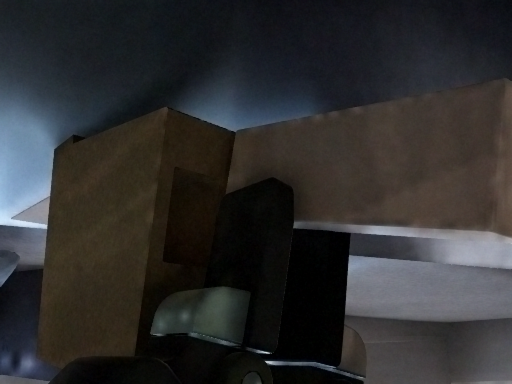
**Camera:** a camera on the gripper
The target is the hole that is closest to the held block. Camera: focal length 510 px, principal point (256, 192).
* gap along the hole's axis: 7.2 mm
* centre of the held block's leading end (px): (249, 179)
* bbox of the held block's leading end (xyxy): [220, 129, 276, 227]
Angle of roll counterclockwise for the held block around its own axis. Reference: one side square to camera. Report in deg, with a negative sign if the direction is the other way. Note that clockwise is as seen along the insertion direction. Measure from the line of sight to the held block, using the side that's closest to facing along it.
-15
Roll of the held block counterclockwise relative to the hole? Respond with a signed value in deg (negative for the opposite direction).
0
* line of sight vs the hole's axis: 35 degrees
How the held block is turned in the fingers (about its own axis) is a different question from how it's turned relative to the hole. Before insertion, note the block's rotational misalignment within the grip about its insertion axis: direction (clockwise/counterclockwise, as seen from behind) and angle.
Counterclockwise, 10°
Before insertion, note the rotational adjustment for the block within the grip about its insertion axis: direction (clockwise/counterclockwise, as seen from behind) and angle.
Clockwise, 10°
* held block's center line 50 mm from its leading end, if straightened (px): (409, 152)
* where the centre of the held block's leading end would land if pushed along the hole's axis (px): (233, 182)
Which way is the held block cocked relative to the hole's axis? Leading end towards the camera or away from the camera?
away
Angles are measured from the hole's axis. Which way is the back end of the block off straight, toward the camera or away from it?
Toward the camera, by 6°.
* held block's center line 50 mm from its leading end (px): (396, 170)
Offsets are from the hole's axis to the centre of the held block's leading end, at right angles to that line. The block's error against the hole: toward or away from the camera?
Away
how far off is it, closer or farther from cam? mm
farther, 15.8 mm
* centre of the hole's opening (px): (192, 218)
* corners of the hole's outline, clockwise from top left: (174, 166), (220, 179), (210, 268), (162, 261)
